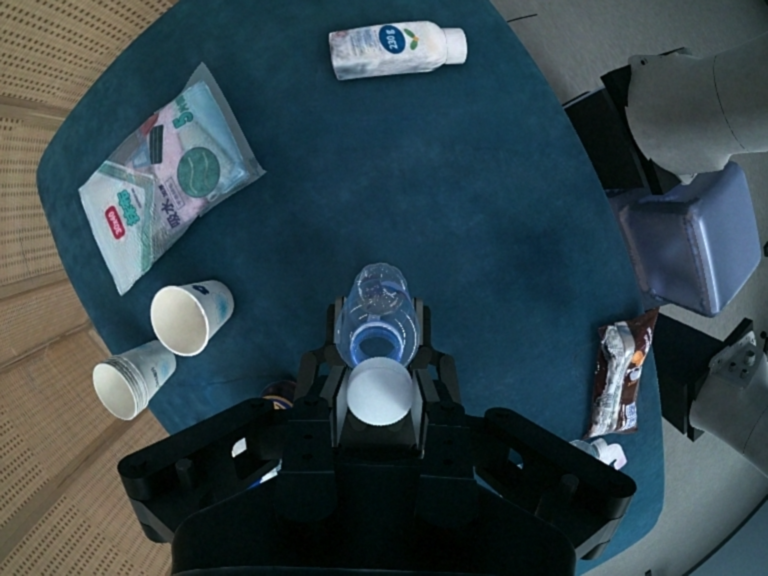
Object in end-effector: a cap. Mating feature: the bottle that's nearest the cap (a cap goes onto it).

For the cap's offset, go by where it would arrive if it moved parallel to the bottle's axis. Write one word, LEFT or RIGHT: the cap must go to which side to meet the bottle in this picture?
LEFT
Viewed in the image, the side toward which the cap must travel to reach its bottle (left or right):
Left
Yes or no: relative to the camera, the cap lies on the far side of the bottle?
Yes
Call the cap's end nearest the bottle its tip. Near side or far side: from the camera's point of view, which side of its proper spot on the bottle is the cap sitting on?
Far side
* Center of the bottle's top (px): [376, 356]
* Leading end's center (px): [380, 386]
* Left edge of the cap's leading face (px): [347, 384]
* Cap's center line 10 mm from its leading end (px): [379, 395]
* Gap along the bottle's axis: 29 mm
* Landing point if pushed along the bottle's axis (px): [380, 361]
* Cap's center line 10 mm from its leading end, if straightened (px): [379, 397]
